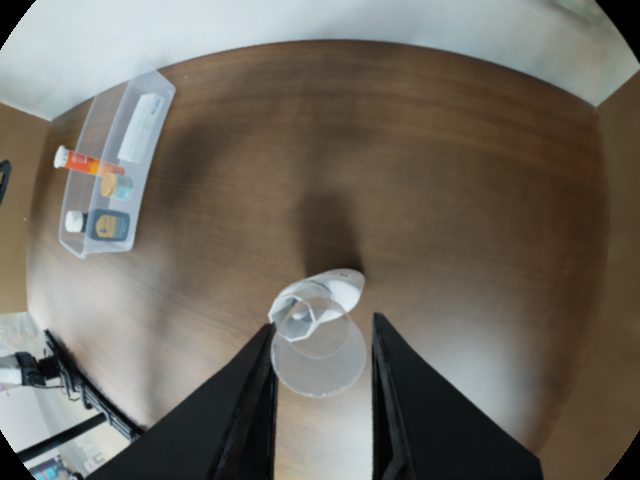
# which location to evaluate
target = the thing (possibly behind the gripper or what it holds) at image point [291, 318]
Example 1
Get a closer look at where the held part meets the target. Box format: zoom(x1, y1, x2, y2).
zoom(240, 210, 430, 400)
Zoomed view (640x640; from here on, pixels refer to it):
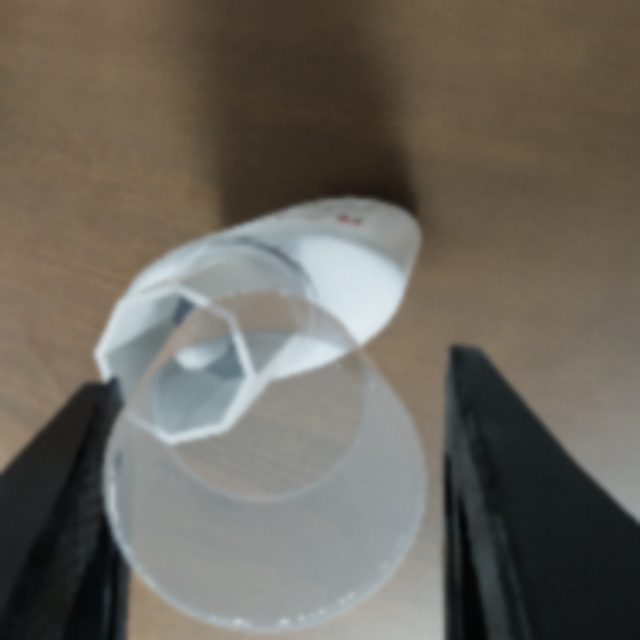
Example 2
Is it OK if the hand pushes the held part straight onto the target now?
Not yet. Tilt the held part's back end 14 degrees left and 6 degrees down in the image, pivoting on its leading end. Move the held part 15 mm left and 2 mm up in the image. Then slide it straight on.
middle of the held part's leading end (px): (261, 398)
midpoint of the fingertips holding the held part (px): (273, 430)
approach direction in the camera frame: [0.22, 0.04, 0.97]
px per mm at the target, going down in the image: 6.2
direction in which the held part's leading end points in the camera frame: [-0.01, 0.15, 0.99]
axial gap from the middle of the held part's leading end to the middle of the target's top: 6 mm
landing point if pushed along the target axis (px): (271, 387)
